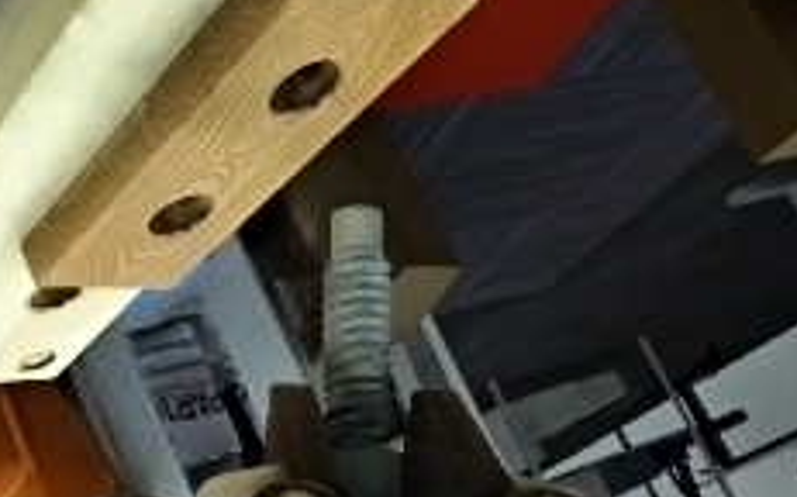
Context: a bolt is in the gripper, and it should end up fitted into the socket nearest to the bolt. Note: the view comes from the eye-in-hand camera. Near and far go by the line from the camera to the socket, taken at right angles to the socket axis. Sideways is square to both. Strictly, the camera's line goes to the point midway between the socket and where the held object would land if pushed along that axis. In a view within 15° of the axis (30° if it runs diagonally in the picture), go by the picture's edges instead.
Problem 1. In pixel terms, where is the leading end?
x=356, y=214
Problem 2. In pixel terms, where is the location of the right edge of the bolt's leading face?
x=381, y=210
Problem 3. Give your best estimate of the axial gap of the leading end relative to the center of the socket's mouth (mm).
25.1 mm
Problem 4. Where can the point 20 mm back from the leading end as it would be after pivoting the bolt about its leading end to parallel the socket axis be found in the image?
x=407, y=316
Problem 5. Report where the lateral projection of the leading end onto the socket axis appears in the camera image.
x=366, y=209
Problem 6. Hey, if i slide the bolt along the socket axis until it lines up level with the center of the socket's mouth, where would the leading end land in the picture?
x=295, y=95
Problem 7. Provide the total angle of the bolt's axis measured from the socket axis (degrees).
24.1°
